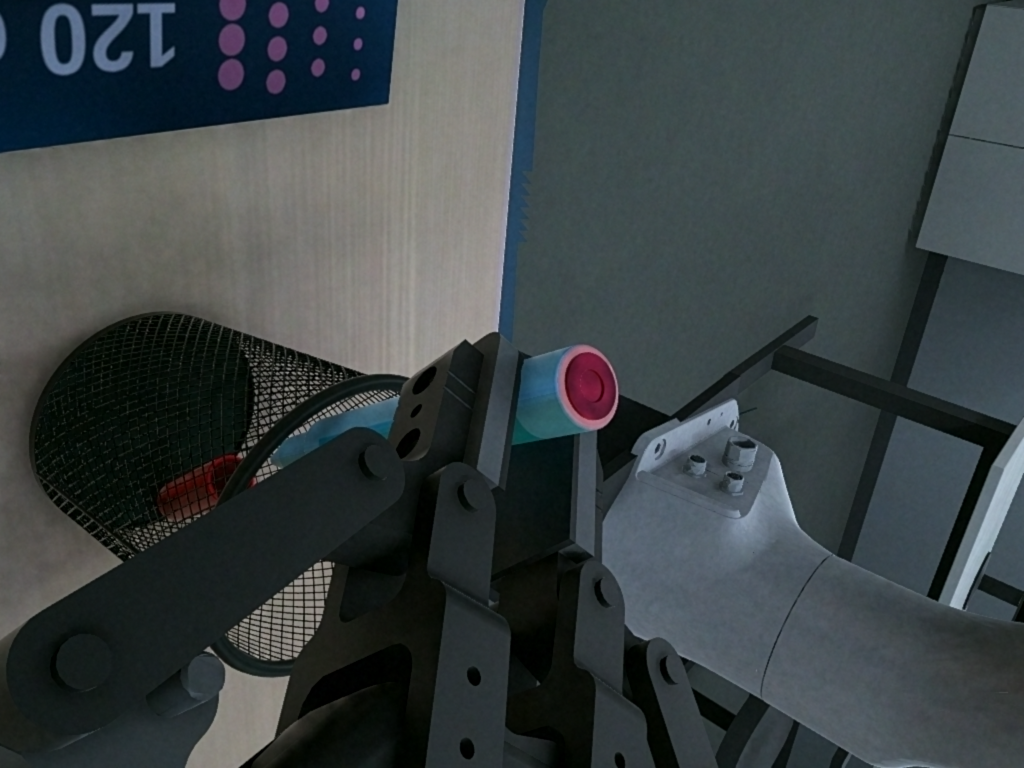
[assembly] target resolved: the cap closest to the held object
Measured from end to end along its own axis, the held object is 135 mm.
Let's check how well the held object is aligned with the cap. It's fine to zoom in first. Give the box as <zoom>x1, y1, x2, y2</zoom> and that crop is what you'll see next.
<zoom>150, 360, 350, 560</zoom>
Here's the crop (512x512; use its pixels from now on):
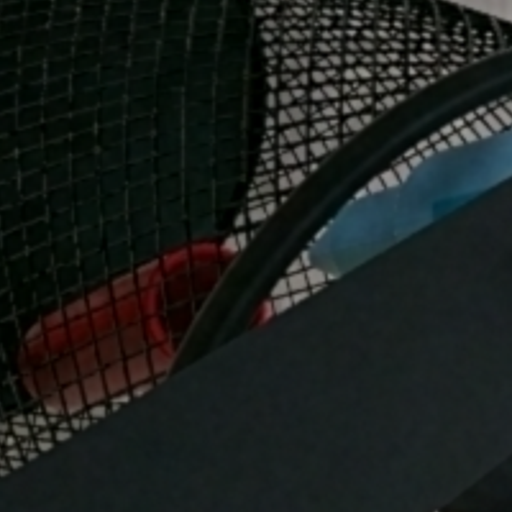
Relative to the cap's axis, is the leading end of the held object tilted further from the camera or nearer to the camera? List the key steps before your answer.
Leading end at (319, 256)
20 mm back along its center line: (396, 238)
If it were straight, that would be at (407, 221)
The difference has a component of 15.1 px nearer to the camera
At about 7.84 px/mm, that's 15.1 / 7.84 = 1.9 mm
Its tail end leans asin(1.9 / 20) = 5° that way, so its leading end points further from the camera
Final answer: further
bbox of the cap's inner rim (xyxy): [156, 252, 260, 360]
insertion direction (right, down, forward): [-0.68, 0.25, 0.69]
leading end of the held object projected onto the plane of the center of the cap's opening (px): (208, 300)
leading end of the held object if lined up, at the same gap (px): (320, 263)
